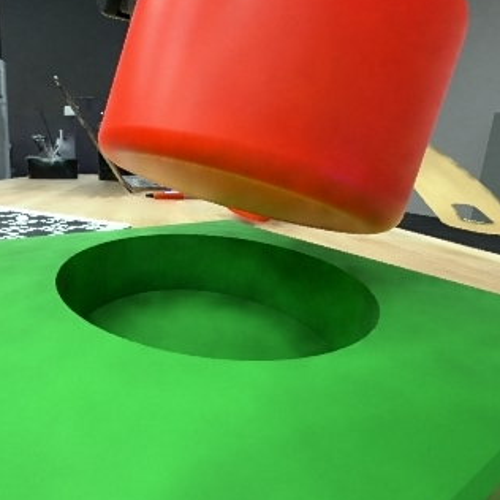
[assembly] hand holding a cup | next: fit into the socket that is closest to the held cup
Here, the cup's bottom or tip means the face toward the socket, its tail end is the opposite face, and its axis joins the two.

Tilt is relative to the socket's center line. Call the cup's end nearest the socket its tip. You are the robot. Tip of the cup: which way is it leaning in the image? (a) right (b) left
b
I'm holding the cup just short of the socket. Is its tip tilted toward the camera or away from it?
Toward the camera.
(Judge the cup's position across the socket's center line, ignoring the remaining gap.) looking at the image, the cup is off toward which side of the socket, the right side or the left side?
the right side
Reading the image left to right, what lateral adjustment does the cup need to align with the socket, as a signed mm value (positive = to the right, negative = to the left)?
-4 mm
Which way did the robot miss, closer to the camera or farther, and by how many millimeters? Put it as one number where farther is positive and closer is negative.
+2 mm
